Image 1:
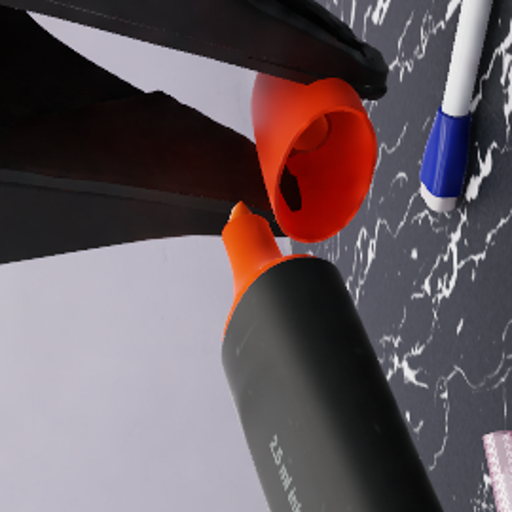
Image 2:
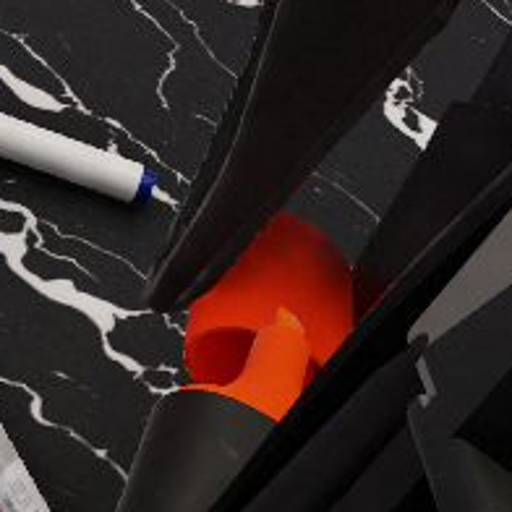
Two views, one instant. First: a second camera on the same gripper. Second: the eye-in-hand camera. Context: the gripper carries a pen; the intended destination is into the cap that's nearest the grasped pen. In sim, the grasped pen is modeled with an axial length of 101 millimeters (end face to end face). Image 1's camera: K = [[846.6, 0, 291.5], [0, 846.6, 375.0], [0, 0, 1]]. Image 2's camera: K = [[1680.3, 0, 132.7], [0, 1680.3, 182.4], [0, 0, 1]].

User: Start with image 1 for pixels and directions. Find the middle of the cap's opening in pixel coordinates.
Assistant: (325, 178)
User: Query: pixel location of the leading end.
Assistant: (235, 206)
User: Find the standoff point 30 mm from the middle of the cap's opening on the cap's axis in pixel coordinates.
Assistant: (368, 289)
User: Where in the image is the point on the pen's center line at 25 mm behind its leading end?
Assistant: (276, 315)
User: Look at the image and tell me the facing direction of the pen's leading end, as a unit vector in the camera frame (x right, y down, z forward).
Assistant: [-0.28, -0.76, 0.58]
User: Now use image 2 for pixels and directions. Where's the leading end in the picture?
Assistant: (292, 314)
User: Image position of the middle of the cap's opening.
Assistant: (267, 382)
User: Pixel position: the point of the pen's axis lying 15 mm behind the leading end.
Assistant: (268, 389)
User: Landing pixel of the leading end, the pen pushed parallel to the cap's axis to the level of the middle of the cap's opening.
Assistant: (293, 301)
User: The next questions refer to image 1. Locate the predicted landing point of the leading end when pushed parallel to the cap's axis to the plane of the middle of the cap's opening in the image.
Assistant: (233, 197)
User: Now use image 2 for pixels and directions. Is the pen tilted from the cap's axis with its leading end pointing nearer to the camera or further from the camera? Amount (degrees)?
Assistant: 4° nearer
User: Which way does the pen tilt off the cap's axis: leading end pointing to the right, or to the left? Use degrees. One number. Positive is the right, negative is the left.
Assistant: +8
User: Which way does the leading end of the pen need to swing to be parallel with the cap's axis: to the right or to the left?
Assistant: Left
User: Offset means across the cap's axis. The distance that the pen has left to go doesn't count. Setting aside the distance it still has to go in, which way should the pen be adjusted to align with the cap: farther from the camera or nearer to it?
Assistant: Farther
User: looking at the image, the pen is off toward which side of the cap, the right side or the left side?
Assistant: the right side
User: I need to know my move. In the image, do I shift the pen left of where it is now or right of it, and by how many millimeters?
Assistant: Left of it, 2.5 mm
